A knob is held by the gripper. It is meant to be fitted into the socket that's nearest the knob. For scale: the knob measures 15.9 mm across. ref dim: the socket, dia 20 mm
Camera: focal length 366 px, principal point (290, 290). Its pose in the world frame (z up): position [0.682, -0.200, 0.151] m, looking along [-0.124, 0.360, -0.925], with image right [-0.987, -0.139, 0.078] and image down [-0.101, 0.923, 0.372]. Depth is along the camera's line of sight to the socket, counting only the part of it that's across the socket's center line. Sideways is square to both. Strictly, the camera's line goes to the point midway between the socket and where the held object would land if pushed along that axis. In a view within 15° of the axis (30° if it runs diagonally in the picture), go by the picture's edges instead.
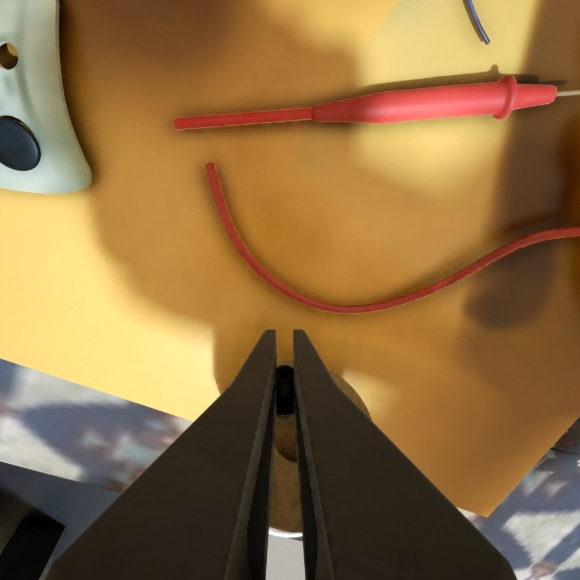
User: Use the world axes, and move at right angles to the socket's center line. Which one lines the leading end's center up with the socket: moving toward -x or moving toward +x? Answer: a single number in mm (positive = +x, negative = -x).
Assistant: -8.4
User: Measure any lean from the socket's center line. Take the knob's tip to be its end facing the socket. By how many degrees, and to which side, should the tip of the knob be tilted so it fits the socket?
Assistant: 11.7° to the left
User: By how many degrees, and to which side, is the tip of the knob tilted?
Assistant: 11.7° to the right
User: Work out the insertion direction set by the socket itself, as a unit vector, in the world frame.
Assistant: [0.00, 0.86, -0.52]
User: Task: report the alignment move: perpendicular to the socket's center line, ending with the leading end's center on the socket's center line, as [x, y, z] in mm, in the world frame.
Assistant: [-8.4, 0.9, 1.6]
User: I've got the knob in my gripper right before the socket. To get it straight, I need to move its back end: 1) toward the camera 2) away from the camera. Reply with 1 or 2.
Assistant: 1
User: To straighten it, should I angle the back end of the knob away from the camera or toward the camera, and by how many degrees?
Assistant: Toward the camera, 1.8 degrees
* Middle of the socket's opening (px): (298, 434)
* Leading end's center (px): (285, 407)
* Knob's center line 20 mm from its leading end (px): (284, 375)
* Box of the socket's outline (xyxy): [272, 408, 324, 463]
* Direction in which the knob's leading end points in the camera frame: [0.01, 0.70, 0.72]
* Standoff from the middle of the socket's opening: 22.7 mm
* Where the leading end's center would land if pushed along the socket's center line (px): (276, 428)
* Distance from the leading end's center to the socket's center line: 8.5 mm
